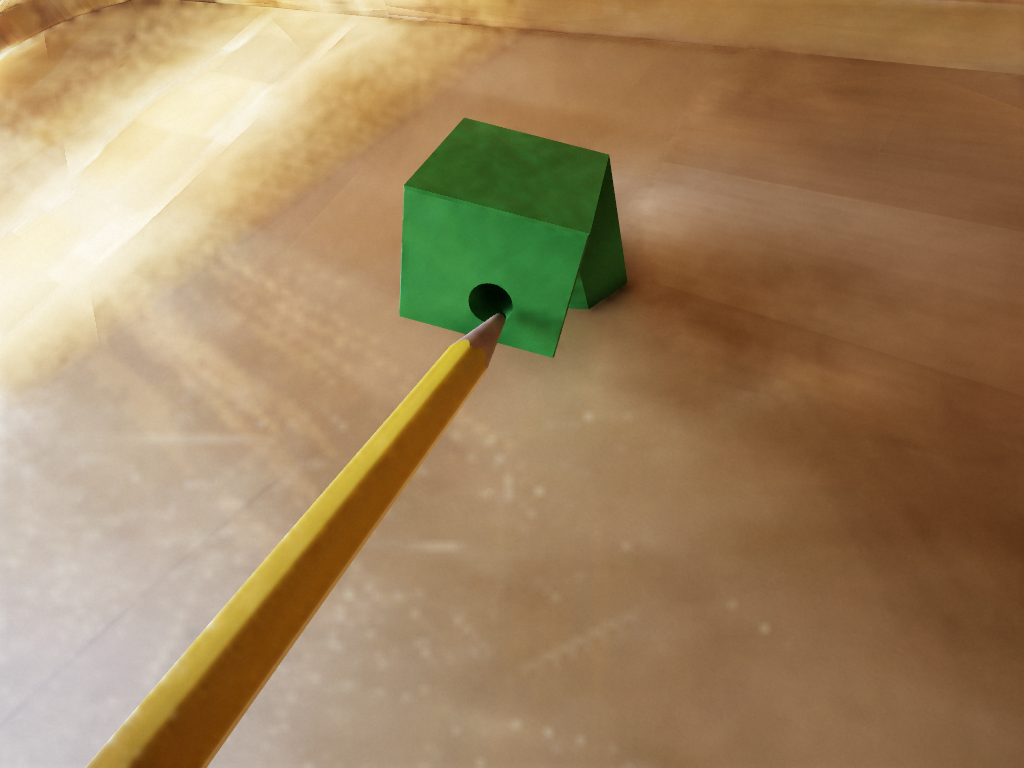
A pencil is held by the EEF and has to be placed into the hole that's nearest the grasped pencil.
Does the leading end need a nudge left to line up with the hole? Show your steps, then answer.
Leading end at [502, 315], hole at [490, 304]
Gap along the axis ≈ 1.7 mm
Pushed straight in, it lands at [504, 310]
Its miss has a component of 15.4 px right
Scale that way ≈ 5.54 px/mm
Offset = 15.4 / 5.54 = 2.8 mm
Final answer: Yes
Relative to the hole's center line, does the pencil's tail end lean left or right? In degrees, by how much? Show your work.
Leading end at [502, 315]
50 mm back along its center line: [346, 516]
If it were straight, that would be at [404, 561]
The difference has a component of 70.6 px left
At about 8.97 px/mm, that's 70.6 / 8.97 = 7.9 mm
Its tail end leans asin(7.9 / 50) = 9° that way, so its leading end points right
Final answer: Left, 9 deg
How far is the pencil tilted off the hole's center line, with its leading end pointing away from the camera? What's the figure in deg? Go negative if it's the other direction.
4
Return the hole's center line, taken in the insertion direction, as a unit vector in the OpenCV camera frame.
[0.21, -0.65, 0.73]
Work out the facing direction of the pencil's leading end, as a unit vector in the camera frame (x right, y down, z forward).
[0.33, -0.54, 0.78]
